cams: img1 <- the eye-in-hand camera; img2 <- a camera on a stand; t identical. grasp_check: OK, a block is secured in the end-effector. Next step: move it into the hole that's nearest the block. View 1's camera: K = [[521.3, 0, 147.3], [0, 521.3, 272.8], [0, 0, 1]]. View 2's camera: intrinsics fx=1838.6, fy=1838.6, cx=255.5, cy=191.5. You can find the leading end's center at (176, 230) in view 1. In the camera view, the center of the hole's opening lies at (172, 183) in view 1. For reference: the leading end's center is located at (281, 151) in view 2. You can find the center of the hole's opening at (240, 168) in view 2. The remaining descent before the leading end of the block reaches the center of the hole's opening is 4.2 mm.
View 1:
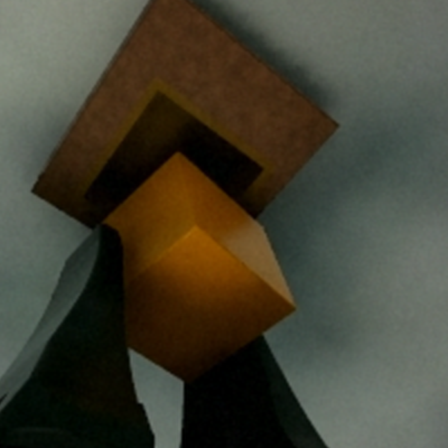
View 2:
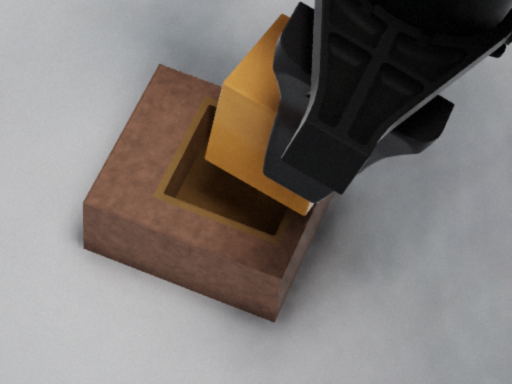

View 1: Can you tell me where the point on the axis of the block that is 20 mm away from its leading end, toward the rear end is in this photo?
(183, 269)
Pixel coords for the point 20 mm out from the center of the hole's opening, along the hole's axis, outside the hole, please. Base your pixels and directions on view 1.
(174, 209)
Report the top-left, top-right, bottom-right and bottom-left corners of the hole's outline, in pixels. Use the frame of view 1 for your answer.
(158, 88), (264, 169), (183, 262), (82, 197)
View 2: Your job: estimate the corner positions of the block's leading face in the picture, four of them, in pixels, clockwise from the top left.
(260, 89), (359, 144), (304, 217), (202, 159)
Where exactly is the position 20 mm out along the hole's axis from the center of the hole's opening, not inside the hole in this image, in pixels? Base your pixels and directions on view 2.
(244, 135)
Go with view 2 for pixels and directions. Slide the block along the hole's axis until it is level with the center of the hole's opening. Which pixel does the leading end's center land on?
(280, 158)
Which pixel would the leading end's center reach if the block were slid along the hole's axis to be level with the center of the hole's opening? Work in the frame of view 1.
(175, 225)
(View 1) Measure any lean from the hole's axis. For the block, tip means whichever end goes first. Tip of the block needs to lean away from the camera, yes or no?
Yes
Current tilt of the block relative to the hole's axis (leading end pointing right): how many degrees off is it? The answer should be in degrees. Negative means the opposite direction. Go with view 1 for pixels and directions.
-3
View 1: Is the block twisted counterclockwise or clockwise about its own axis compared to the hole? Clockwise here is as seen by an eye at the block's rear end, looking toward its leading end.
clockwise
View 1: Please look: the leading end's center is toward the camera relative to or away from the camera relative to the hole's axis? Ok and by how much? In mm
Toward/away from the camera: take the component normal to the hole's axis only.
14.6 mm away
